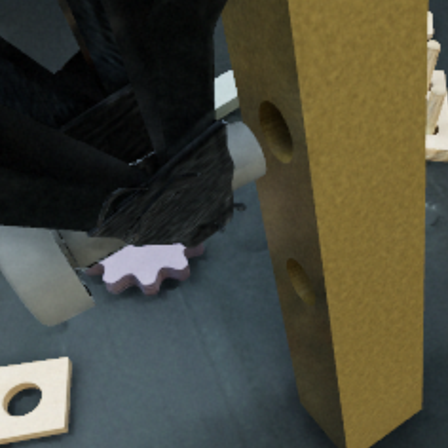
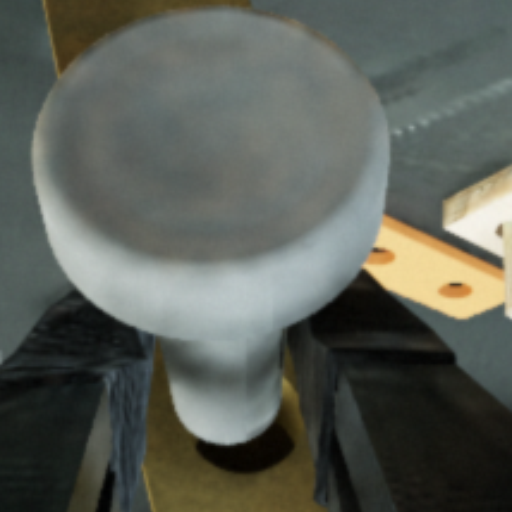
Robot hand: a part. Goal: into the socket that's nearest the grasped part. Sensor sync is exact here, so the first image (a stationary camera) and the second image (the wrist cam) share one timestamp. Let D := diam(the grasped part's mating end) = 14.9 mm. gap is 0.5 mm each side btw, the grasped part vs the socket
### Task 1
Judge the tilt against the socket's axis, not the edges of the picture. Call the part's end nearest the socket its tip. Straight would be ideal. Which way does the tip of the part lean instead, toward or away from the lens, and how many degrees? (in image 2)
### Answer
Toward the lens, 4°

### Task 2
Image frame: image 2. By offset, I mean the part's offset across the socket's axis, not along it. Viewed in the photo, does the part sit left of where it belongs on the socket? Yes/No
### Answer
Yes

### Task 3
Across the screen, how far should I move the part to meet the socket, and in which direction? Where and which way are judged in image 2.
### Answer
2.2 mm to the right

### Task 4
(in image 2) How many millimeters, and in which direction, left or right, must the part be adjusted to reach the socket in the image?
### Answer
2.2 mm, right
